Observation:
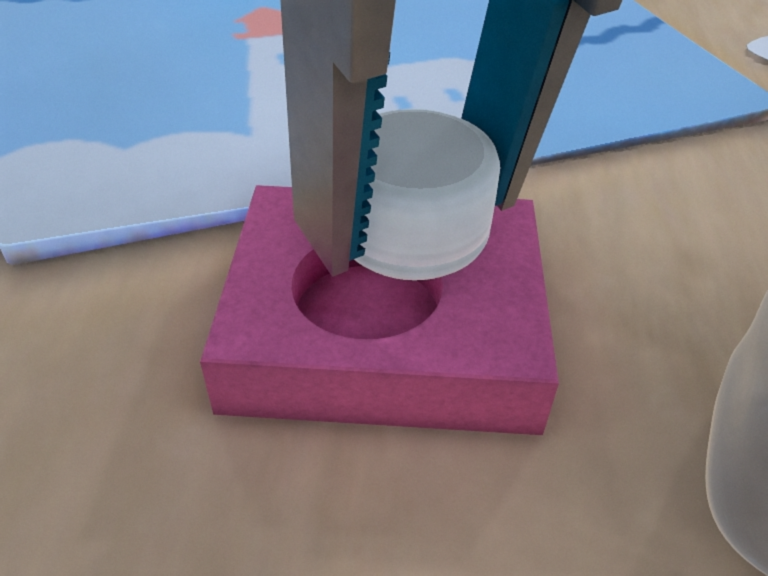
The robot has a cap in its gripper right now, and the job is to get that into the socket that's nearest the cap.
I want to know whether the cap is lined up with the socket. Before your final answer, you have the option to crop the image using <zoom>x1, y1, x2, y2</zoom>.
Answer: <zoom>220, 70, 640, 490</zoom>
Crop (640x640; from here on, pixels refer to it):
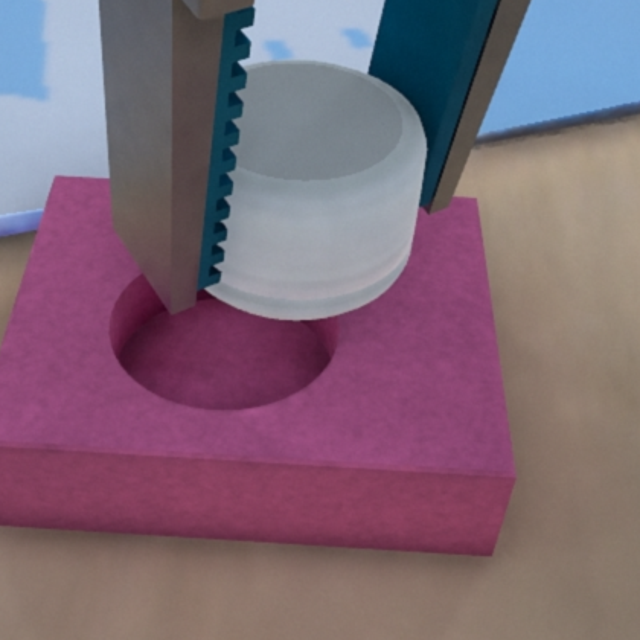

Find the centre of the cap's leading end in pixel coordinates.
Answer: [291, 248]

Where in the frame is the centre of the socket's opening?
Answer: [224, 323]

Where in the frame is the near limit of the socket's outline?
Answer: [219, 410]

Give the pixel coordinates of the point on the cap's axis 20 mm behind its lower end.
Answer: [299, 129]

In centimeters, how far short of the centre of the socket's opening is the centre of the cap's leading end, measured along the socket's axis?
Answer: 1.63 cm

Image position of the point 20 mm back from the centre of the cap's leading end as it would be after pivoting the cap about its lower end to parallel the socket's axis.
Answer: [298, 128]

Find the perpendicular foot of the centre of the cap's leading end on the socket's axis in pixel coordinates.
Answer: [224, 241]

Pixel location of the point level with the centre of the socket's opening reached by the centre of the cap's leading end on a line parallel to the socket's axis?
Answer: [286, 330]

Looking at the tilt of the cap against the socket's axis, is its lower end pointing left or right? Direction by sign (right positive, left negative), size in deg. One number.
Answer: 0

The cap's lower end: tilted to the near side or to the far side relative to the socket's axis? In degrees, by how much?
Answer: Far side, 1 deg

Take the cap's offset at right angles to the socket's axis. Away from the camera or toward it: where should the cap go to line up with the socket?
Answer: Away from it

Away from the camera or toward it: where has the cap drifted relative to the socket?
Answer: Toward it

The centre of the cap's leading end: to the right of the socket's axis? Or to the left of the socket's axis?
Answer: Right

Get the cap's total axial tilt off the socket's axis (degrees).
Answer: 1 deg
